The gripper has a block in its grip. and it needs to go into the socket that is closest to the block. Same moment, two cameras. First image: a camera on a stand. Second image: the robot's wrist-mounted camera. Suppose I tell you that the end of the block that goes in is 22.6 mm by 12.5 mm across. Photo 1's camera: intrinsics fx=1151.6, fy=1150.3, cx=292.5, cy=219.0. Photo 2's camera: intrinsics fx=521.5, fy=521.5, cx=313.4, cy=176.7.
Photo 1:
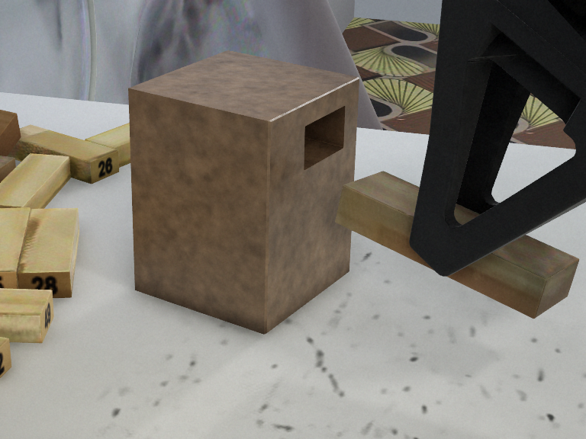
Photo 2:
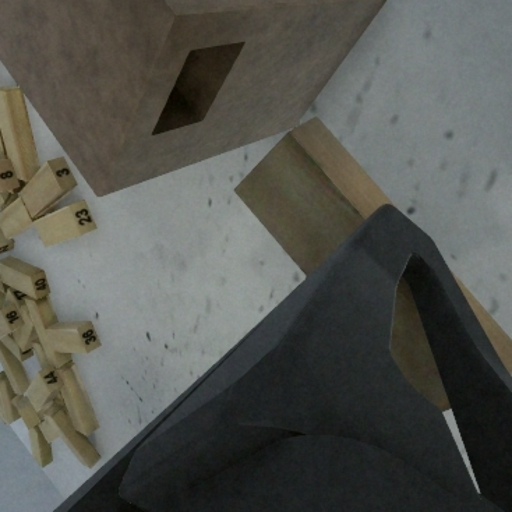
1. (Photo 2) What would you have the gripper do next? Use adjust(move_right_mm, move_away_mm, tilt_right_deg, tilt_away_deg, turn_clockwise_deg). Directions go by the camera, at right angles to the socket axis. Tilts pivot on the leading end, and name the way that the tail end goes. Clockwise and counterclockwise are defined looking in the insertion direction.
adjust(-4.2, -14.2, -1, -9, -5)
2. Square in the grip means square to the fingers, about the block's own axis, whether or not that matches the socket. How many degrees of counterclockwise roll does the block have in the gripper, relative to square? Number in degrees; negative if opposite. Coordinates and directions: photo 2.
5.7
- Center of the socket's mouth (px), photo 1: [324, 137]
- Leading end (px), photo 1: [359, 195]
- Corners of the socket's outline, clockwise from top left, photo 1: [305, 126], [345, 105], [343, 147], [303, 170]
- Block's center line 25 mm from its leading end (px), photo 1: [428, 228]
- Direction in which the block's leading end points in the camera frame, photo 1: [-0.78, -0.39, 0.49]
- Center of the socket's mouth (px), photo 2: [197, 89]
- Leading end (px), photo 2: [274, 153]
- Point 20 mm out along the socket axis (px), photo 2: [256, 162]
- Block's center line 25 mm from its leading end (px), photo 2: [346, 237]
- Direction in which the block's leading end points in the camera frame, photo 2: [-0.65, -0.76, 0.05]
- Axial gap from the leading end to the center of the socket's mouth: 16.5 mm
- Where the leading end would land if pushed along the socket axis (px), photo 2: [230, 100]
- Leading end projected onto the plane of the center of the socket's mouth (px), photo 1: [312, 183]
